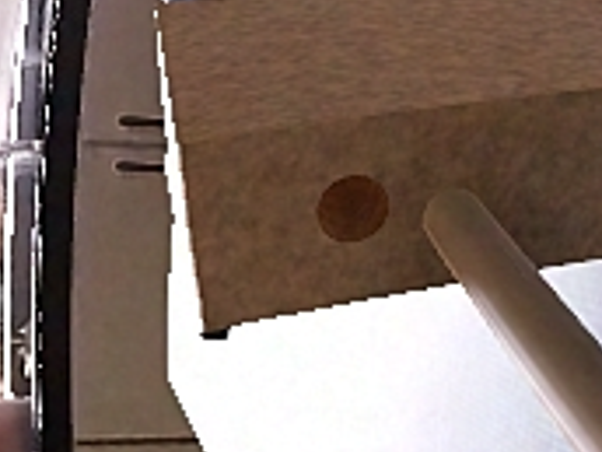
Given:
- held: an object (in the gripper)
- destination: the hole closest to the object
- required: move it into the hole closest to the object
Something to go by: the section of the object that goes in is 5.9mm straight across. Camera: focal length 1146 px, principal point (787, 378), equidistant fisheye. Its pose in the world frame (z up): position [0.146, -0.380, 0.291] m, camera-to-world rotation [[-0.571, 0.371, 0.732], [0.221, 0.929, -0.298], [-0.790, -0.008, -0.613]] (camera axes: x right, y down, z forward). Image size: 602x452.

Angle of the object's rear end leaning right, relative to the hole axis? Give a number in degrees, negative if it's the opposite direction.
2
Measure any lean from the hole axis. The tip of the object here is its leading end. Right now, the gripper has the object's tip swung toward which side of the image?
Left
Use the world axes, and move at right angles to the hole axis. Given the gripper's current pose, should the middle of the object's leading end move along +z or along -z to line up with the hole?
+z
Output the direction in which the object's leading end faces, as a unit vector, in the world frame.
[0.57, -0.82, 0.06]
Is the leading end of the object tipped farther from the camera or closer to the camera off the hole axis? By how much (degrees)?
2° closer
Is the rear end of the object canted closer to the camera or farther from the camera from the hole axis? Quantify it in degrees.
2° farther
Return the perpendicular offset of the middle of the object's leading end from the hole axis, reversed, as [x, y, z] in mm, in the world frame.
[2.8, 1.9, 6.4]
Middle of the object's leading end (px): (449, 212)
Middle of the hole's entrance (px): (352, 209)
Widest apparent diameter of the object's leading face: 61 px
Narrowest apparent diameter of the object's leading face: 50 px
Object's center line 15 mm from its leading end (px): (516, 302)
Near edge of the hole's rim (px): (336, 180)
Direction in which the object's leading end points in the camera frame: [-0.55, -0.55, 0.63]
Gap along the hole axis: 6.6 mm
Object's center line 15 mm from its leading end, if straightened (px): (506, 302)
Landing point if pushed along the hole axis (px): (428, 180)
